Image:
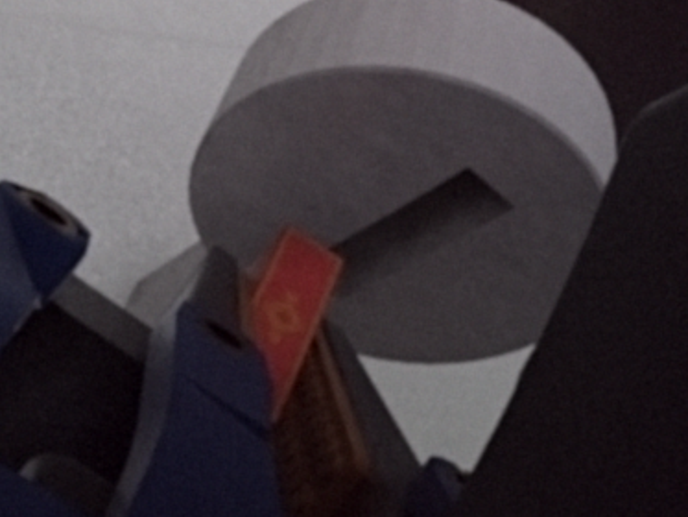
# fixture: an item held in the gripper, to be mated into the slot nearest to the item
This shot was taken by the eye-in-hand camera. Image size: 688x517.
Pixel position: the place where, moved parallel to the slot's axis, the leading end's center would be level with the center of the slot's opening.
(279, 235)
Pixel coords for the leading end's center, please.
(251, 308)
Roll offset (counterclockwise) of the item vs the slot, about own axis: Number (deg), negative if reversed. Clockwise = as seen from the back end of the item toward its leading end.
12
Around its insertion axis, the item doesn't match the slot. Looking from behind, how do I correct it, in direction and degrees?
Clockwise by 12°
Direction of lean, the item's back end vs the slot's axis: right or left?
Left
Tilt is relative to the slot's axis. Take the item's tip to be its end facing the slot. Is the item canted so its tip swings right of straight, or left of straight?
Right
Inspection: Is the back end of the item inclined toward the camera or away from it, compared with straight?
The back end is inclined 5° toward the camera.
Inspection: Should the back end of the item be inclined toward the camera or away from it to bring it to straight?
The back end should be inclined 5° away from the camera.
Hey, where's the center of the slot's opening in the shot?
(395, 242)
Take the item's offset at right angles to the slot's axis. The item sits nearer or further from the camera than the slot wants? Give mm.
Further, 6.9 mm.
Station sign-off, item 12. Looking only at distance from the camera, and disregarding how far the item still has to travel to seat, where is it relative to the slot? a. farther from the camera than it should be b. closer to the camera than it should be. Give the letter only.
a
